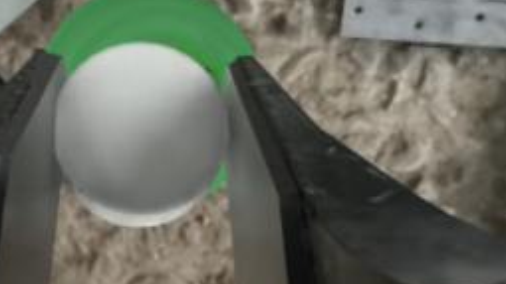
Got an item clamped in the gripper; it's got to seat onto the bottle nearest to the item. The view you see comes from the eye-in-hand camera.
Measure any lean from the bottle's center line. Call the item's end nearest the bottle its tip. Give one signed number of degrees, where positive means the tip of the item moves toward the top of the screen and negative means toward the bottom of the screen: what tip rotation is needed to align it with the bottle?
17.3

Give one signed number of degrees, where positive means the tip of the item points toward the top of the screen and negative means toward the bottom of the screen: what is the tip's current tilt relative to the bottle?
-17.3

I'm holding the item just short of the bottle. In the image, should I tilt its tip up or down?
Up

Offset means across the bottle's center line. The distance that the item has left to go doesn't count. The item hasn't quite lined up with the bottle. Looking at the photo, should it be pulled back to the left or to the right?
It should be pulled back to the right.

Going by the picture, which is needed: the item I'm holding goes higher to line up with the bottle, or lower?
higher
